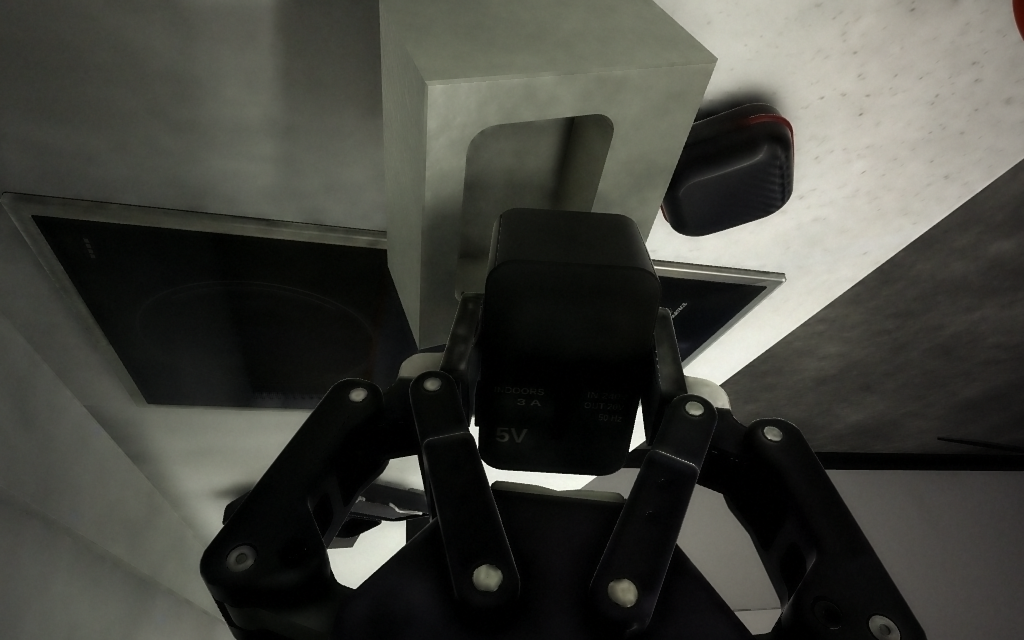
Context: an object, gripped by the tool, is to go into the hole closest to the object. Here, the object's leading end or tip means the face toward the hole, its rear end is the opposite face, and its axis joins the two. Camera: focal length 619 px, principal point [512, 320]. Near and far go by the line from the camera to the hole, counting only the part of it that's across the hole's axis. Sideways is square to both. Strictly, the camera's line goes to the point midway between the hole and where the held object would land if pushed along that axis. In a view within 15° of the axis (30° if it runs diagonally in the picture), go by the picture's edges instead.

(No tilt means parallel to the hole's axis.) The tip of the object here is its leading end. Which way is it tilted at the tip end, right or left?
right

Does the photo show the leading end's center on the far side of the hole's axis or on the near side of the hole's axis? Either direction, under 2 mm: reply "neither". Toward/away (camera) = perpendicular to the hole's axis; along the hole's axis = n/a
Far side

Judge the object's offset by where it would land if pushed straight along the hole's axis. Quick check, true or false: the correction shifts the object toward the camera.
True

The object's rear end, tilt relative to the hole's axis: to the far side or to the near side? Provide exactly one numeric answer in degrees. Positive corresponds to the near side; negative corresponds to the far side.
+29.0

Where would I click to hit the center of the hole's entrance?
[528, 219]

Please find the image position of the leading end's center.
[557, 312]

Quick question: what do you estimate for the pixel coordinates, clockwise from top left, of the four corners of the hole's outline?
[468, 127], [620, 111], [570, 284], [453, 308]

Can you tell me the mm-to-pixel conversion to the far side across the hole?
2.0

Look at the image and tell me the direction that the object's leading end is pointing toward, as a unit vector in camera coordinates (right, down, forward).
[0.03, -0.51, 0.86]

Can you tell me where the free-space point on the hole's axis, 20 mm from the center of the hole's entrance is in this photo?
[552, 259]

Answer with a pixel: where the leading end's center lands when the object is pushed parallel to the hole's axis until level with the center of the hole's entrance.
[531, 265]

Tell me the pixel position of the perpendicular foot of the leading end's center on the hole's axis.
[556, 267]
